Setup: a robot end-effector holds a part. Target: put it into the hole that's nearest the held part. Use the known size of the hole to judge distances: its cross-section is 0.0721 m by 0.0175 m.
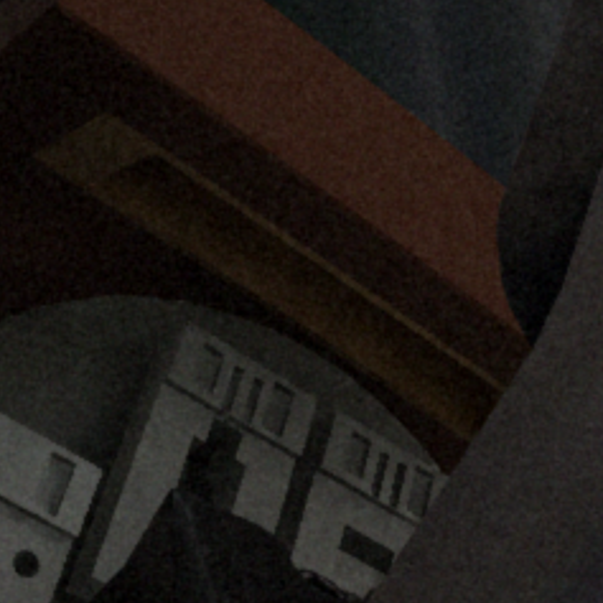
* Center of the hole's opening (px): (329, 309)
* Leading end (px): (290, 367)
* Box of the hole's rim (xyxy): [89, 150, 547, 435]
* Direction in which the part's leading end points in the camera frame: [0.24, -0.79, 0.57]
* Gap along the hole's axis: 4 mm
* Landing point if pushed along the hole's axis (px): (300, 342)
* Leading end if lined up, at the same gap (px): (319, 335)
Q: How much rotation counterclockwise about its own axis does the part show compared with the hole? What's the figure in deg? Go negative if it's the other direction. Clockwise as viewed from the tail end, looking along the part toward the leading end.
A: 6.6
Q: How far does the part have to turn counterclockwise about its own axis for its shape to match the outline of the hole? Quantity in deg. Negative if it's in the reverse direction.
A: -6.6
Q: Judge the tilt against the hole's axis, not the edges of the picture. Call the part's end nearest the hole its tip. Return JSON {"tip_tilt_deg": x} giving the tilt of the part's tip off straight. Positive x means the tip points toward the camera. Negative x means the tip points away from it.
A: {"tip_tilt_deg": -13.7}
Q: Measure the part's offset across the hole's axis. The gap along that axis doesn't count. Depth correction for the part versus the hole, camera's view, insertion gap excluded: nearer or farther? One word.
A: nearer
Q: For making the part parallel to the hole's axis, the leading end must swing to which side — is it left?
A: No
